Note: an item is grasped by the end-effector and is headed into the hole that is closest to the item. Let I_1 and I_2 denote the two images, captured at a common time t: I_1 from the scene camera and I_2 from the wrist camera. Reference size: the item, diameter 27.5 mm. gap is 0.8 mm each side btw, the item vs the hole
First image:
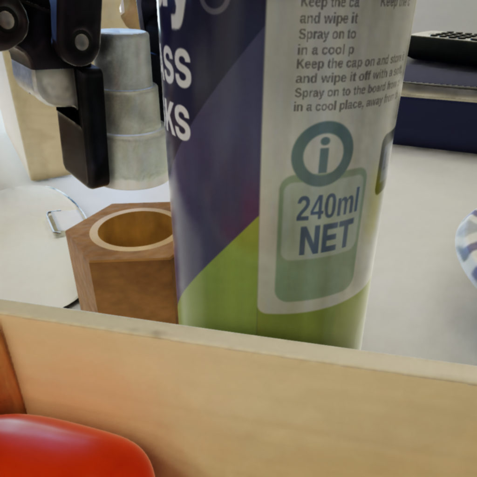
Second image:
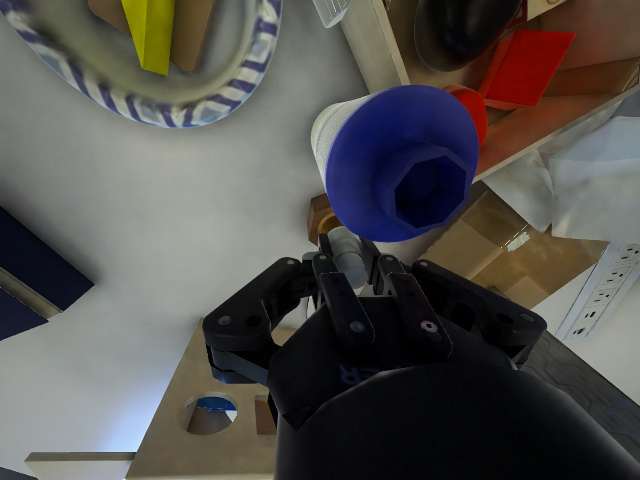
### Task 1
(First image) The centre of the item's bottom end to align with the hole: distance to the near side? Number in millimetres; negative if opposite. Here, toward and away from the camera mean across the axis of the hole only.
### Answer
-0.3
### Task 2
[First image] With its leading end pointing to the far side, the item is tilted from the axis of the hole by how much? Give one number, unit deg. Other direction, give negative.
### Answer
1
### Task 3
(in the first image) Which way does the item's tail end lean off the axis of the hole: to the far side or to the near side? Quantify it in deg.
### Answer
near side, 1°
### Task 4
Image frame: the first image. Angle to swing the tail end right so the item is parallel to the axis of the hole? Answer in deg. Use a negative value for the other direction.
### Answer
-2
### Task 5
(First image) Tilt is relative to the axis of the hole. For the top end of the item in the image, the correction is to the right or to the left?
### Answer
left
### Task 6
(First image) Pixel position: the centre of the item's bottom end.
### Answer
(132, 175)
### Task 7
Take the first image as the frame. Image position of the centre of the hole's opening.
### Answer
(137, 227)
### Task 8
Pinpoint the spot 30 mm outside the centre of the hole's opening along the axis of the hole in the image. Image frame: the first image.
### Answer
(128, 150)
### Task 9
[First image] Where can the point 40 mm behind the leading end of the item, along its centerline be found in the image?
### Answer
(124, 55)
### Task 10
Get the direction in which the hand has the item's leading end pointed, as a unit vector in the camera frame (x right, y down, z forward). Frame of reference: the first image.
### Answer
[-0.04, 0.87, 0.49]
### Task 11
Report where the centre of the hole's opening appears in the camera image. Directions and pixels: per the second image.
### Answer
(337, 230)
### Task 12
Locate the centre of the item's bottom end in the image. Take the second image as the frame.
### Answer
(341, 242)
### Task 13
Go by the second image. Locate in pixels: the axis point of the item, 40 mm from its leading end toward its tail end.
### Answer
(351, 271)
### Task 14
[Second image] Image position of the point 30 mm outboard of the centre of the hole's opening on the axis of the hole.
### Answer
(343, 248)
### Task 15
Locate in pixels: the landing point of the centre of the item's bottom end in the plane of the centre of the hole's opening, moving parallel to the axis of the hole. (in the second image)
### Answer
(337, 230)
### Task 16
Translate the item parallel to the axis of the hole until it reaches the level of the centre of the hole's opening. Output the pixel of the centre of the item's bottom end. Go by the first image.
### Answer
(139, 227)
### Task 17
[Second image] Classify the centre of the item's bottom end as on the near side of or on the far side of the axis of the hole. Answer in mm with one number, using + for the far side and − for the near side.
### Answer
-0.5
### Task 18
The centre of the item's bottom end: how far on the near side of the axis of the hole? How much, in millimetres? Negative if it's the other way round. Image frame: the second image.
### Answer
0.5
